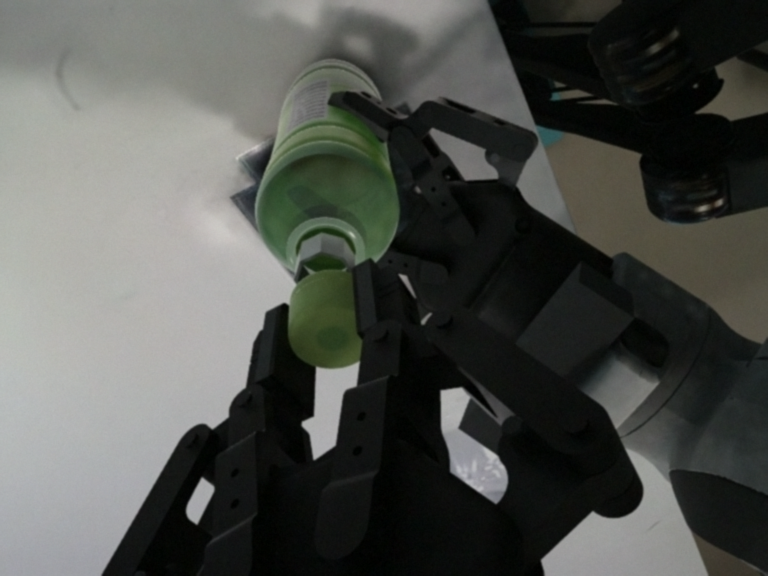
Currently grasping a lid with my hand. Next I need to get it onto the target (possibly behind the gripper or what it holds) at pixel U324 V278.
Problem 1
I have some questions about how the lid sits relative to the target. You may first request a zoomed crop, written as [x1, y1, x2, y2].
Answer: [220, 190, 410, 380]
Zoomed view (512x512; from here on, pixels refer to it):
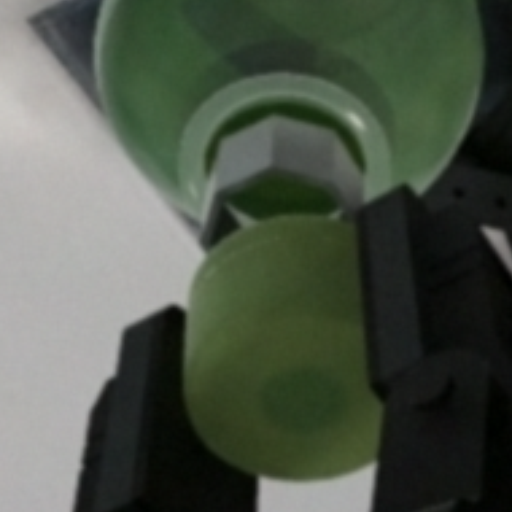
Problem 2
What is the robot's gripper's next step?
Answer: Shift the lid 3.2 mm to the left and 7.3 mm away from the viewer. Then guide it straight on.
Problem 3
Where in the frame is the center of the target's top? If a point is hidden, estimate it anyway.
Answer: [282, 237]
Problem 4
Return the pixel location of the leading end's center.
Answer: [302, 308]
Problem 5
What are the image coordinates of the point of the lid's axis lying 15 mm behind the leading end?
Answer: [303, 384]
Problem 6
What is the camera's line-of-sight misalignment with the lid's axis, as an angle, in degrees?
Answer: 37.7°
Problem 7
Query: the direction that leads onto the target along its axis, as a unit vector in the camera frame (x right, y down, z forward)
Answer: [-0.06, -0.57, 0.82]
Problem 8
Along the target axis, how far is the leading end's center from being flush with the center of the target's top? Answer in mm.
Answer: 27.2 mm
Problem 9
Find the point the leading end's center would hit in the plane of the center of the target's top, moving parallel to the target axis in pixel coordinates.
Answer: [305, 195]
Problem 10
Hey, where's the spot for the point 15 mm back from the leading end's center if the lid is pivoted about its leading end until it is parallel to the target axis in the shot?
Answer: [300, 382]
